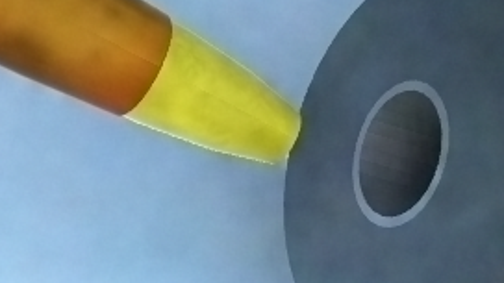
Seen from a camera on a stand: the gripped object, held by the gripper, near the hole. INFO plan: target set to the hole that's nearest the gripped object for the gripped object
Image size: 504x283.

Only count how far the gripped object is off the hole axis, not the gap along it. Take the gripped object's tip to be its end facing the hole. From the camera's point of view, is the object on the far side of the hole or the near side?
The far side
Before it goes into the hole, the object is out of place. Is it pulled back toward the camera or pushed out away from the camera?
Pushed out
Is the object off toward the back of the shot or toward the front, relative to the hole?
Toward the back
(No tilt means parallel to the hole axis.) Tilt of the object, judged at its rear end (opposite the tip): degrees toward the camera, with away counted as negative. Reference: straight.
-7°
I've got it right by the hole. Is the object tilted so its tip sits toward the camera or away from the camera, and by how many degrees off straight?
Tip toward the camera, 7°
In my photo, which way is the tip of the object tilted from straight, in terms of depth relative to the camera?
Toward the camera
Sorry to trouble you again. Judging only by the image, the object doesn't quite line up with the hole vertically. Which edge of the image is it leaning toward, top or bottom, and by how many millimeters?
Bottom, 1.6 mm
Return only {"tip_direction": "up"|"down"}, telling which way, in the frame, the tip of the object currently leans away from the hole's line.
{"tip_direction": "down"}
